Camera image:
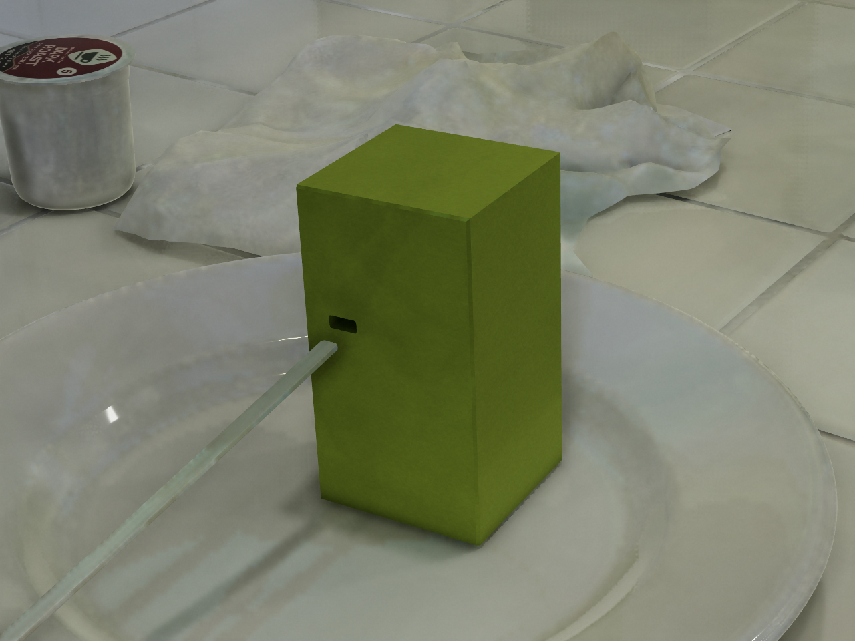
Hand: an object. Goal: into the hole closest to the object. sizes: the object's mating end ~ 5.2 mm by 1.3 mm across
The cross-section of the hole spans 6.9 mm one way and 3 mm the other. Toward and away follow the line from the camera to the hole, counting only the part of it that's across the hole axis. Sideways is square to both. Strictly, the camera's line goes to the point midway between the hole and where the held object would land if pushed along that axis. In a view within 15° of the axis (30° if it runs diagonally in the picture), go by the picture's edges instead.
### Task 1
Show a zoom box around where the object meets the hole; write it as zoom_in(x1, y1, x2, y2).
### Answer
zoom_in(230, 270, 390, 430)
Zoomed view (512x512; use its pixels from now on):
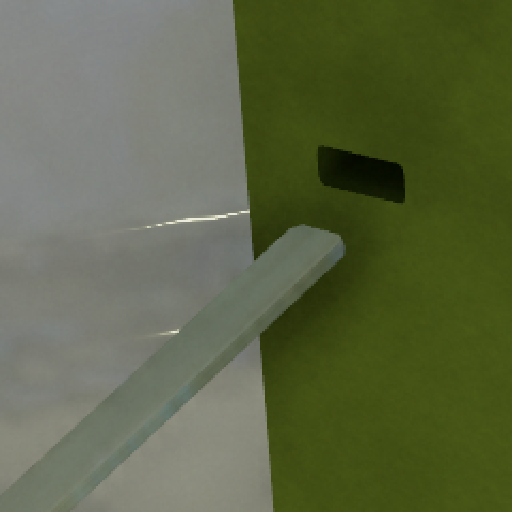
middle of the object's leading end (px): [322, 236]
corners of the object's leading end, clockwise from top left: [293, 222], [346, 236], [351, 251], [299, 237]
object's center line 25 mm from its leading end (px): [72, 464]
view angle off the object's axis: 59°
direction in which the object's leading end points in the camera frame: [0.61, -0.57, 0.55]
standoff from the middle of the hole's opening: 4.0 mm
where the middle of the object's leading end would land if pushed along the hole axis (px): [356, 211]
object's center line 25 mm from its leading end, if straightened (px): [102, 402]
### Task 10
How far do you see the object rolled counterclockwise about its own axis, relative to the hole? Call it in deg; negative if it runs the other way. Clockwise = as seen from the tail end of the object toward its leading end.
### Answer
6
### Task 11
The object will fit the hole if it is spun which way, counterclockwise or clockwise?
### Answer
clockwise
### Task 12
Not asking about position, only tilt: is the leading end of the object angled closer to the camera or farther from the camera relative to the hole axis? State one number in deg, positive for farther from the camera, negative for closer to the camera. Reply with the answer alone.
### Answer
-16
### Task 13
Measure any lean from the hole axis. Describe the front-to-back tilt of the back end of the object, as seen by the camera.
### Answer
Leaning away from the camera
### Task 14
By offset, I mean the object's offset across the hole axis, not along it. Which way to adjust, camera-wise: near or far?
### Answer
Near.
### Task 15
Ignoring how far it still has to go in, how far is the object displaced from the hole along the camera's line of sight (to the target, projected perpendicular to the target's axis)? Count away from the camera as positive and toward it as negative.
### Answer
+2.4 mm
